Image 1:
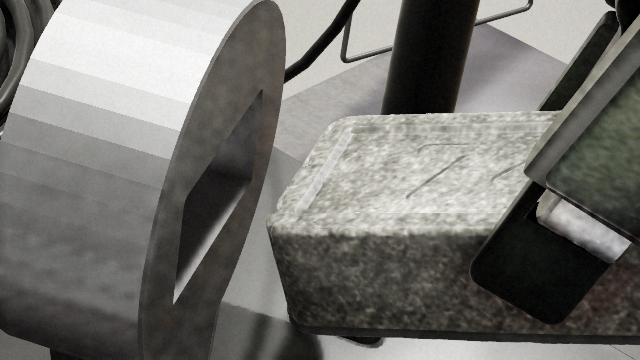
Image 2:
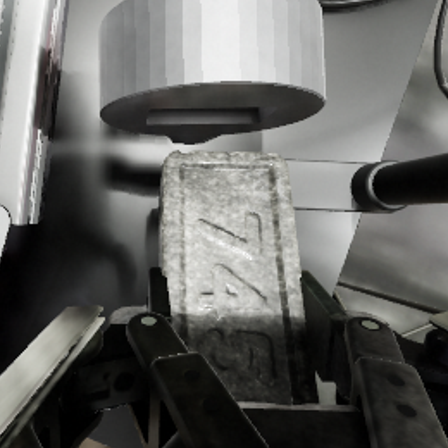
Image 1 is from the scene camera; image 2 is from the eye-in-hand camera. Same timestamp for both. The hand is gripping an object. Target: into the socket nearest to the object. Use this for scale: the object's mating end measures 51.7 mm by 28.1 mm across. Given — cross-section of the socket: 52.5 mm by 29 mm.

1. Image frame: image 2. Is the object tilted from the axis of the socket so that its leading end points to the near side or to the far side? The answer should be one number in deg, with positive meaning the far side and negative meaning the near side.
21.5
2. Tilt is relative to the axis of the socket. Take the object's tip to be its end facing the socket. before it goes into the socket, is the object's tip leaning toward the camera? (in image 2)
no
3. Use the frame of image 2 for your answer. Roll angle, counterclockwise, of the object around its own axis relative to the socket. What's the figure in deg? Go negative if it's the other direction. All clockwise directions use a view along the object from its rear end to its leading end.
0.9
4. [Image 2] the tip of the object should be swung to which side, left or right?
right
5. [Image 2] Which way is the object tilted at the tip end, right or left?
Left
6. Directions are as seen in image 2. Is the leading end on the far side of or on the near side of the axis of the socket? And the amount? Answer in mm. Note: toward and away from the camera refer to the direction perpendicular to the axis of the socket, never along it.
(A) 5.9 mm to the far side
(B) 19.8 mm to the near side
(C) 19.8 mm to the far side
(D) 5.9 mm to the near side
A
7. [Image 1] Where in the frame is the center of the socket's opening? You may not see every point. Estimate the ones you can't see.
(220, 190)
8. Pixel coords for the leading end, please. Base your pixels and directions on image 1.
(304, 220)
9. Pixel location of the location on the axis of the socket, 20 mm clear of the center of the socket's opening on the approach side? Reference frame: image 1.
(302, 215)
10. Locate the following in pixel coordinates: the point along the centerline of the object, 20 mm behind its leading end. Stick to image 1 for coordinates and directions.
(384, 220)
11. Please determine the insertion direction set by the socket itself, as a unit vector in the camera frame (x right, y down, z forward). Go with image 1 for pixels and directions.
[-0.95, -0.28, 0.16]
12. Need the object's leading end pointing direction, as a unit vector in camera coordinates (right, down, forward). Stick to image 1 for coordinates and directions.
[-0.92, 0.02, 0.39]
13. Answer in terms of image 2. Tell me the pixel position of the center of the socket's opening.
(208, 116)
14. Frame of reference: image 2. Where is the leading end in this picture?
(218, 163)
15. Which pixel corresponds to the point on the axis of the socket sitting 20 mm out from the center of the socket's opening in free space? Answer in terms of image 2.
(209, 163)
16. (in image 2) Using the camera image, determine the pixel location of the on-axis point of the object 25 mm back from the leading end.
(222, 217)
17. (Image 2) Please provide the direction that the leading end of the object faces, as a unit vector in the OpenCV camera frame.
[0.02, -0.91, 0.42]
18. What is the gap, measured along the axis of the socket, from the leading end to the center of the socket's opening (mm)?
19.7
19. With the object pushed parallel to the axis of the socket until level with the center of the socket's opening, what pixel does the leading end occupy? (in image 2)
(217, 119)
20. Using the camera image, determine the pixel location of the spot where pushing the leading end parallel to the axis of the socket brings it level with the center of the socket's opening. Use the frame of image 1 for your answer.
(225, 197)
